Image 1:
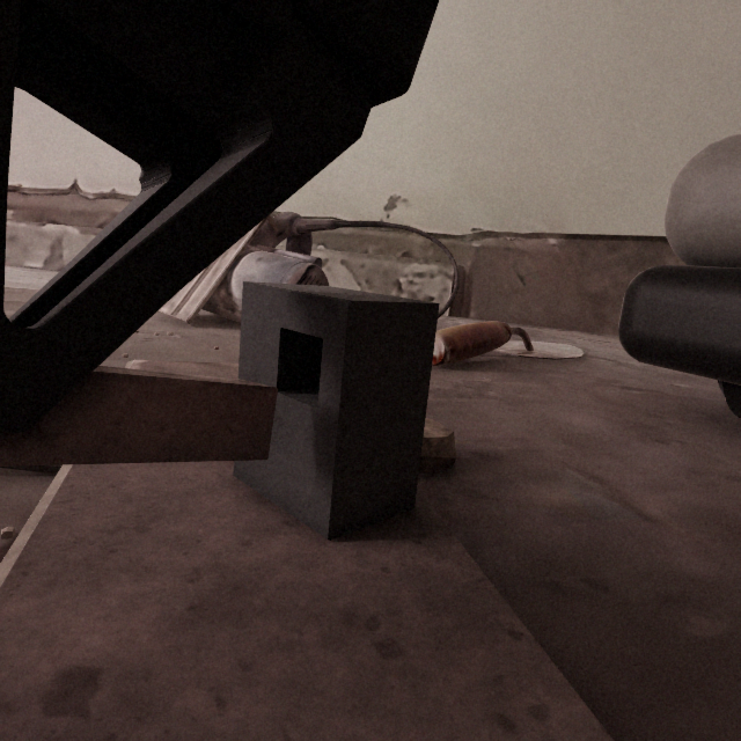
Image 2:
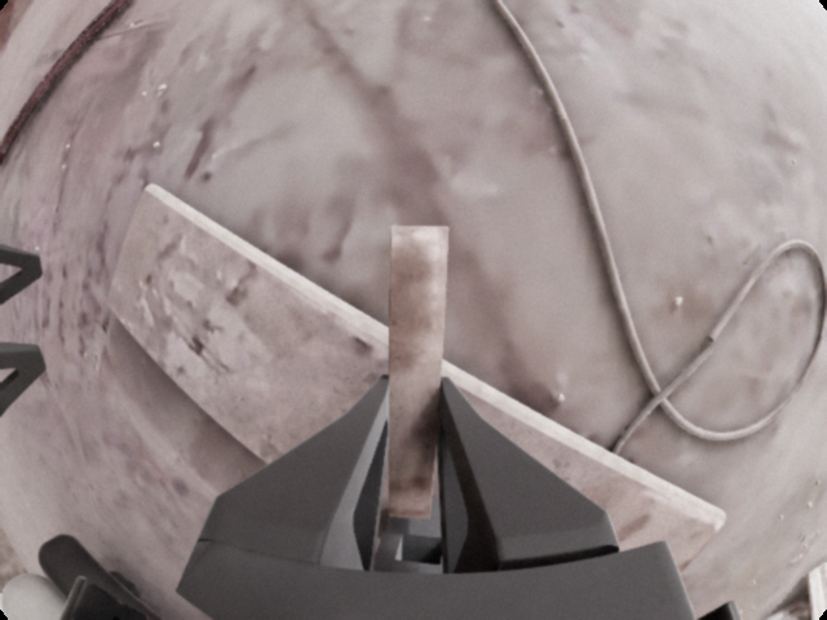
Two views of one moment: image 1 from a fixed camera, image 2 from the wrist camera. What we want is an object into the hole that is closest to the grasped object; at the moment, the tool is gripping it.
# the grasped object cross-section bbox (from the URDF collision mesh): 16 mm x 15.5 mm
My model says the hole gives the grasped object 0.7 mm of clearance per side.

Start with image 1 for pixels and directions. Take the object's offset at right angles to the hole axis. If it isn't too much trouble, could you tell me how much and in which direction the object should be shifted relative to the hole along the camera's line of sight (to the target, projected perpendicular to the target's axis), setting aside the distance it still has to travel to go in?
3 mm away from the camera
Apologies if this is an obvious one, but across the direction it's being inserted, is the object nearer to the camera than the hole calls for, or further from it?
nearer
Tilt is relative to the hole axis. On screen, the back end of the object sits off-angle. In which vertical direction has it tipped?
Up
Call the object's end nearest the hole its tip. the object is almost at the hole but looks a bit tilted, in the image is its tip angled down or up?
its tip is angled down.
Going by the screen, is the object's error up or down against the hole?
The error is down on the screen.
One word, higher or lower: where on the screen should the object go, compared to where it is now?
higher
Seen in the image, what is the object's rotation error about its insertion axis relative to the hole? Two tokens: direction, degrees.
anticlockwise 6
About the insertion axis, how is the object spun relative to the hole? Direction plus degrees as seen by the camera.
CCW 6°
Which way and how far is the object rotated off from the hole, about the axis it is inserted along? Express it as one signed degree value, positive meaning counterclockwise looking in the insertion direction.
+6°
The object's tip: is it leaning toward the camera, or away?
away
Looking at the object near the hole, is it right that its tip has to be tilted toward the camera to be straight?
Yes
